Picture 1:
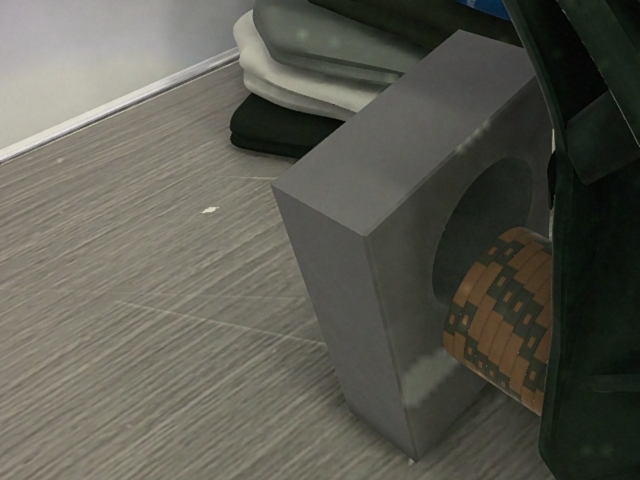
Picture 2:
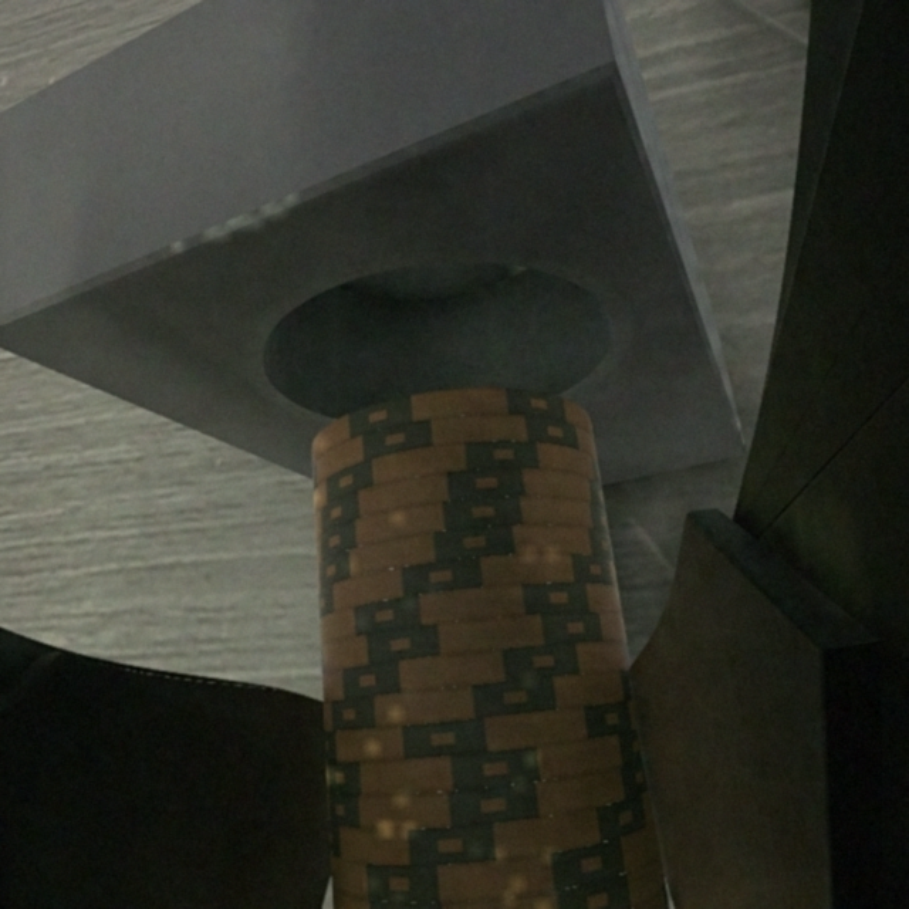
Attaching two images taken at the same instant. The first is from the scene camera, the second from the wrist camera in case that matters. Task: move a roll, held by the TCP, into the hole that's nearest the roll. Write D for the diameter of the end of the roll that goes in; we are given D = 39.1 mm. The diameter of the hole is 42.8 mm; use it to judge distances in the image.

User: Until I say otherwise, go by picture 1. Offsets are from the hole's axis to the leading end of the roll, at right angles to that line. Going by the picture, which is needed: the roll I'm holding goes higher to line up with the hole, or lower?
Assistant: higher
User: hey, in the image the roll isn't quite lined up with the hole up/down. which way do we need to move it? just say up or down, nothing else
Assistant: up
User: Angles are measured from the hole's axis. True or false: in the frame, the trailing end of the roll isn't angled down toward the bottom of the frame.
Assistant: False
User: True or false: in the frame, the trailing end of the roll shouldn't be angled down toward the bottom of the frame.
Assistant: True
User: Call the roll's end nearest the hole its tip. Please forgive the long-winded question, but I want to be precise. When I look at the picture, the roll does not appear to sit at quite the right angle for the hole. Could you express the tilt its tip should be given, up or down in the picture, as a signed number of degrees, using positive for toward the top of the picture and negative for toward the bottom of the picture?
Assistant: -2°
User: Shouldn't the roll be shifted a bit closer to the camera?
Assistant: Yes
